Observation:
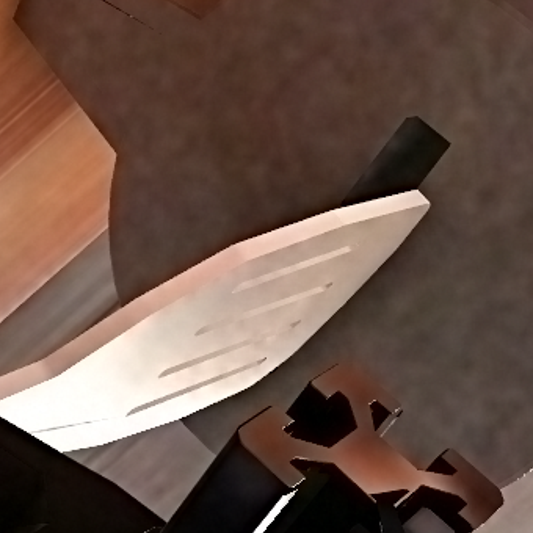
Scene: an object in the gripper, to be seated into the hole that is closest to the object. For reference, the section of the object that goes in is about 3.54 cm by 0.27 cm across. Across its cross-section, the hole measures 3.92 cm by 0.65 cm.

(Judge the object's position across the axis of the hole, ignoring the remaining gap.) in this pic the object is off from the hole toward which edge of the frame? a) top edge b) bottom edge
b
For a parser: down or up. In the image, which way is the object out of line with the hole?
down
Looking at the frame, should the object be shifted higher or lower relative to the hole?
Higher
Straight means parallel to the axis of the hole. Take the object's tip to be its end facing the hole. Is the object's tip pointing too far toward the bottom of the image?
Yes
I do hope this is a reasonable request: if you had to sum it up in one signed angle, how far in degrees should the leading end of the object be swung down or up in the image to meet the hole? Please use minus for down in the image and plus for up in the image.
+2°
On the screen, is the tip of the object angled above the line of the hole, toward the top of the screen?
No
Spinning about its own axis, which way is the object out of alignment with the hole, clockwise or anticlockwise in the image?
It's out clockwise.
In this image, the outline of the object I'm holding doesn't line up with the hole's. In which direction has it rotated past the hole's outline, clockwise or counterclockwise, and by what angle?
Clockwise, 5°.
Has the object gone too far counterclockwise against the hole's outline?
No
